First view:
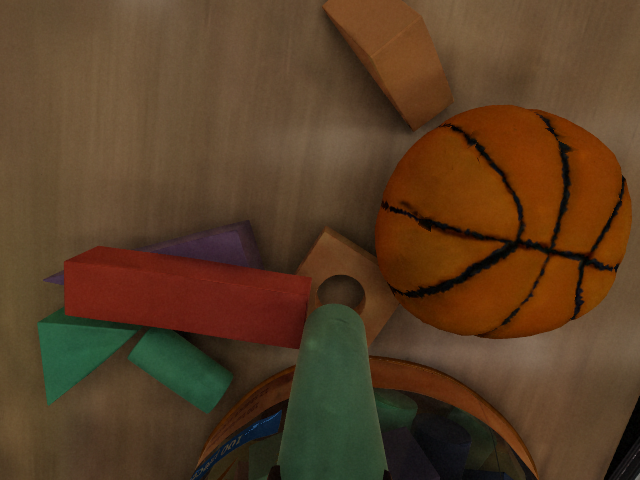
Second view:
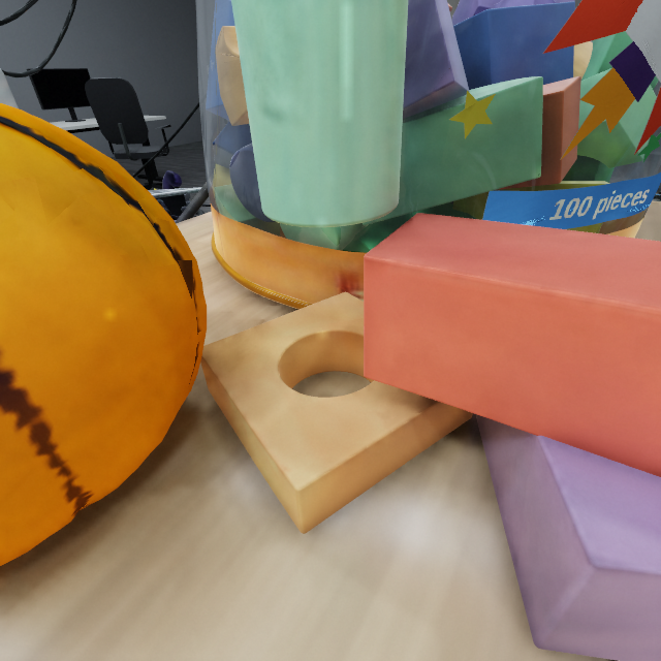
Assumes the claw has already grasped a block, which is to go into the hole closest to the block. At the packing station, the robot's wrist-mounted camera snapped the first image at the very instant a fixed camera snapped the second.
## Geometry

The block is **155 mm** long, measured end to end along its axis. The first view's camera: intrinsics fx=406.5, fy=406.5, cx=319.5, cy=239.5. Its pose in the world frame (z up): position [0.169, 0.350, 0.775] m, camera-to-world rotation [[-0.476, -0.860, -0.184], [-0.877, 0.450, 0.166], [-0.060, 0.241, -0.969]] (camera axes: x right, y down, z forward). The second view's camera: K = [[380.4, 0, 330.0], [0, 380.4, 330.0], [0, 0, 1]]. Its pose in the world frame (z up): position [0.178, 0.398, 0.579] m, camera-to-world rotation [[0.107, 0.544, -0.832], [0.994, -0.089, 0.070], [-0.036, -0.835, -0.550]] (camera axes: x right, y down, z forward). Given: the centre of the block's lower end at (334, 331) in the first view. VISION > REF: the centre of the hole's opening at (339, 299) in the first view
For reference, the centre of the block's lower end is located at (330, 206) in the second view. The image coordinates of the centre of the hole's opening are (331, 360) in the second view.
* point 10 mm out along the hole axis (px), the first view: (339, 305)
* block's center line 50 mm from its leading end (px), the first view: (333, 377)
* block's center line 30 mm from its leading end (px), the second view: (322, 74)
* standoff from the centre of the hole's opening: 56 mm
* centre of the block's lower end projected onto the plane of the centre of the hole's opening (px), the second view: (335, 365)
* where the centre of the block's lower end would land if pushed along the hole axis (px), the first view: (336, 296)

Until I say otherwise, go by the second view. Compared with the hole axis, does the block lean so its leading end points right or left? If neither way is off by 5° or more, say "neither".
neither

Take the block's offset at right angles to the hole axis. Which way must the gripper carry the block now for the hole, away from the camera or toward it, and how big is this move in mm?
Away from the camera, 3 mm.

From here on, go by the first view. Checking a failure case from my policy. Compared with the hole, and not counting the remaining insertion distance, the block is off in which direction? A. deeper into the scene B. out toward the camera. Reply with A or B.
B

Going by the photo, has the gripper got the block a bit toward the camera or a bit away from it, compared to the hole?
A bit toward the camera, 2 mm.
